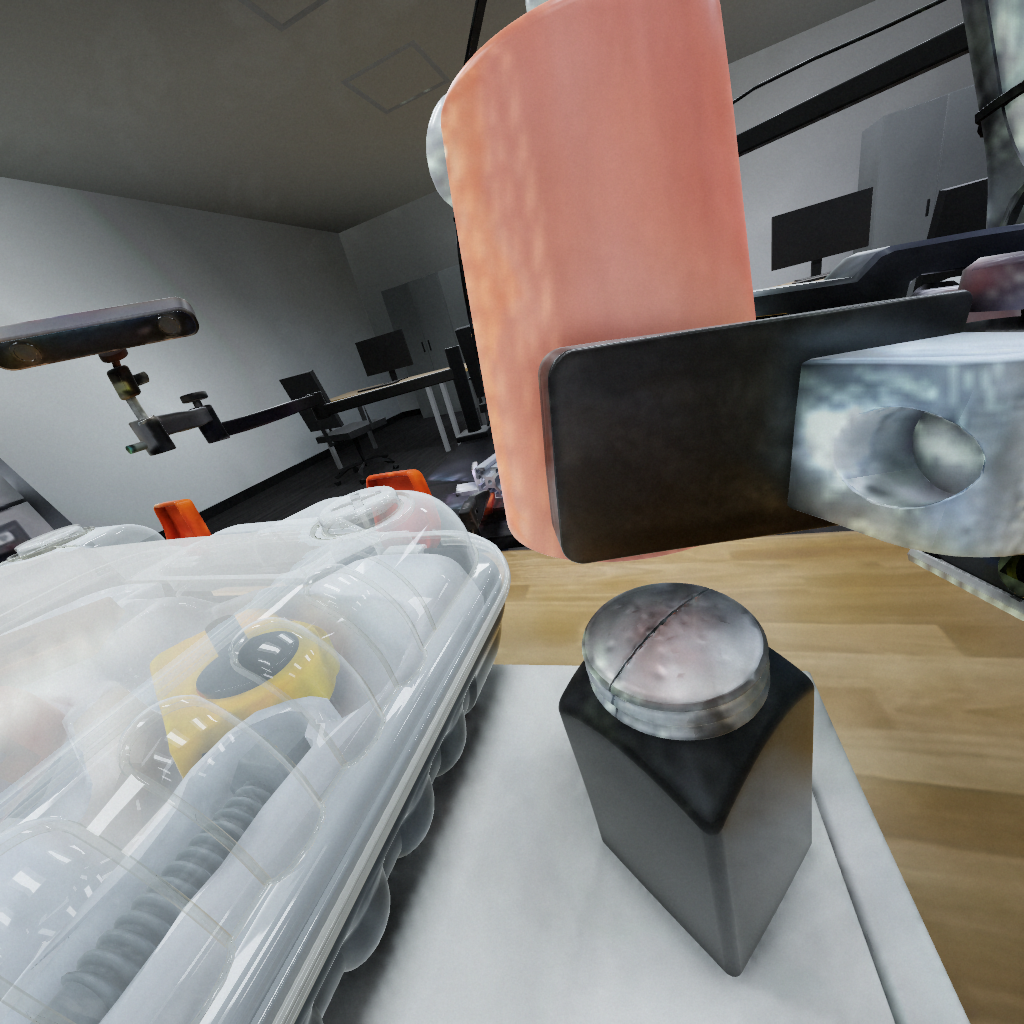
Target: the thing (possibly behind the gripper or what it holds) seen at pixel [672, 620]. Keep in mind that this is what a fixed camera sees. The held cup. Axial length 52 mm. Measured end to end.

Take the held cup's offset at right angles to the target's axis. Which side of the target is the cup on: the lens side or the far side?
the far side
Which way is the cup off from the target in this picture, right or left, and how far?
Left, 4.4 mm
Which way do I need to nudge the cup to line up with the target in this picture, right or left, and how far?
Right, 4.4 mm
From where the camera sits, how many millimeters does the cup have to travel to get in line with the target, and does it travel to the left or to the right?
4.4 mm, to the right
